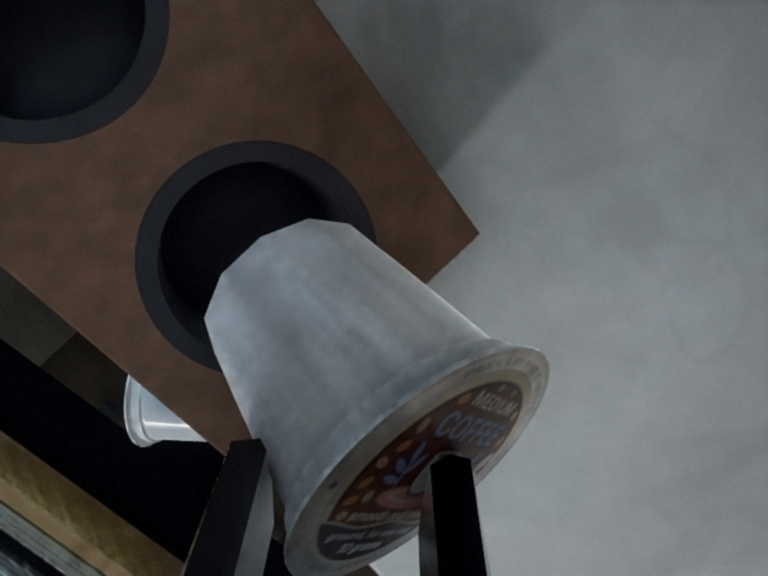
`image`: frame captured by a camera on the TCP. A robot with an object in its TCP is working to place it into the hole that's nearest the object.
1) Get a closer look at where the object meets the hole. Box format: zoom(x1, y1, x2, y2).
zoom(40, 100, 480, 540)
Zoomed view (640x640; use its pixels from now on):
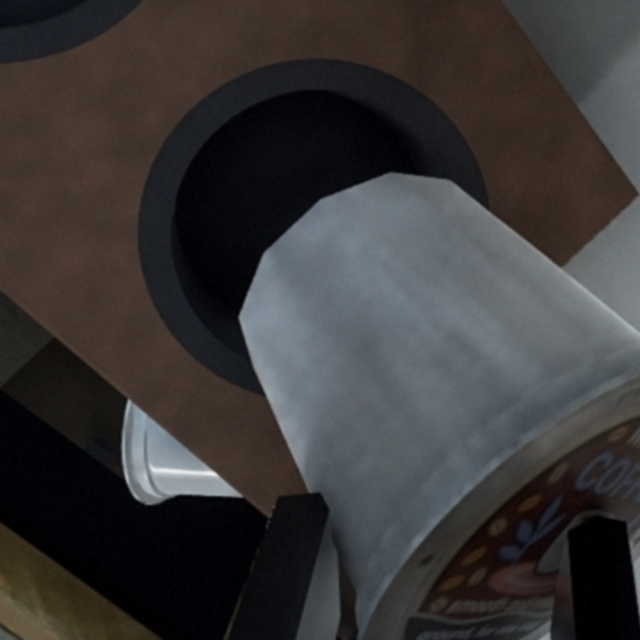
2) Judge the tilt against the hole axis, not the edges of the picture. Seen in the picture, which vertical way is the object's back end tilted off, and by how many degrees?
Down, 27°
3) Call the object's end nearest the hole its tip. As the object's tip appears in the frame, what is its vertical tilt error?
Tip tilted up
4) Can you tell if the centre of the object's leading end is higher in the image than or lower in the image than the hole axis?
lower
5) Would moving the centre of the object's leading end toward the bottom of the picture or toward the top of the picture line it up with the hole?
up
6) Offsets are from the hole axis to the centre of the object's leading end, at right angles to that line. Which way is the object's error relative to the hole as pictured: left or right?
Right
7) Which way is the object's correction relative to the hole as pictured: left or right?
Left
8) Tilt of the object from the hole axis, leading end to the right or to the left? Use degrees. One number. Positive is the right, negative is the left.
-18
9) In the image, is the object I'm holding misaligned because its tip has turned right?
No
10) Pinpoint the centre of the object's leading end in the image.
[367, 283]
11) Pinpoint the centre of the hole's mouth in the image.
[326, 238]
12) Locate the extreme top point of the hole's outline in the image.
[319, 89]
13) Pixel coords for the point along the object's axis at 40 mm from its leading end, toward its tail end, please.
[537, 500]
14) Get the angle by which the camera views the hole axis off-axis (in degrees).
13 degrees
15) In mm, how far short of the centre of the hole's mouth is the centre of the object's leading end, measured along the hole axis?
Can't tell exactly when looking along the axis: about 10 to 25 mm. A look from the side would help.
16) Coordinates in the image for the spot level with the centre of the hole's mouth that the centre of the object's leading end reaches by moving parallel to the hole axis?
[345, 258]
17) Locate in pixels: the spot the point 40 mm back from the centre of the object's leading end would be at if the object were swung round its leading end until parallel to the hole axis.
[447, 377]
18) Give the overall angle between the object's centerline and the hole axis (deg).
33 degrees
